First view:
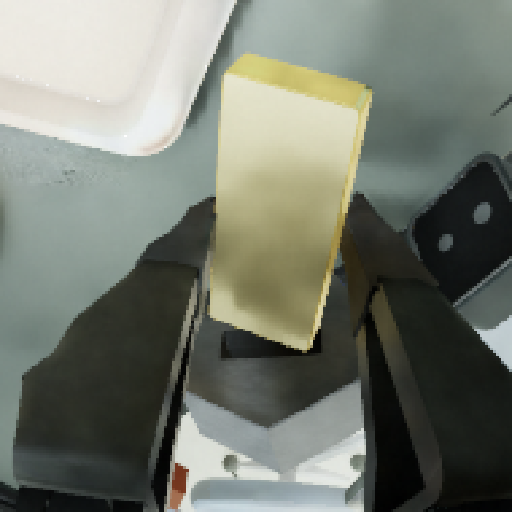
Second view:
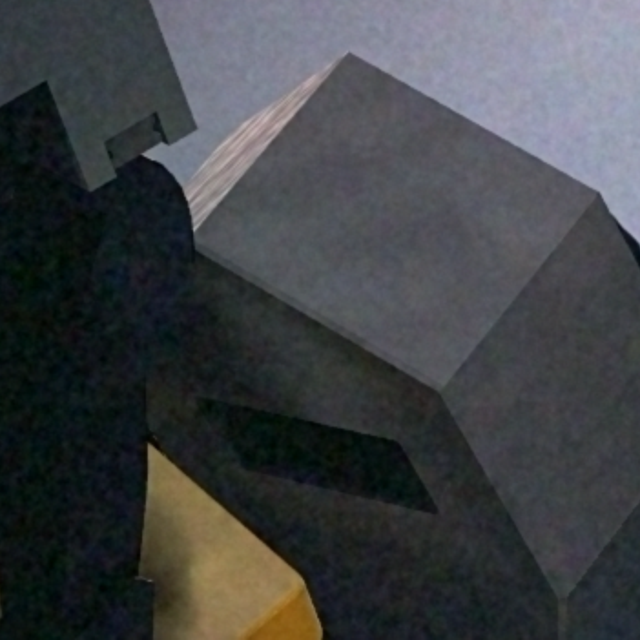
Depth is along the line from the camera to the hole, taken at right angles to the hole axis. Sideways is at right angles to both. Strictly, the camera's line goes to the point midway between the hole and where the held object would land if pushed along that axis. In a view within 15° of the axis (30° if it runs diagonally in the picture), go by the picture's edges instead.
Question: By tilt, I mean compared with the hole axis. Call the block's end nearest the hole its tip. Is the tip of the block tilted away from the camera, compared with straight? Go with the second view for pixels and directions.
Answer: No

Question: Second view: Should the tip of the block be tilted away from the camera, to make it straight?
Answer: Yes

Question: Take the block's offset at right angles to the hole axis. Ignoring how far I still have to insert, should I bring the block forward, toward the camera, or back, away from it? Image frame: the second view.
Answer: I should bring it back.

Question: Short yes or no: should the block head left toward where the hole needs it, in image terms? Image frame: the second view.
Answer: No

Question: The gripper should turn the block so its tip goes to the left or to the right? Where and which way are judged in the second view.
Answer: So the tip goes to the left.
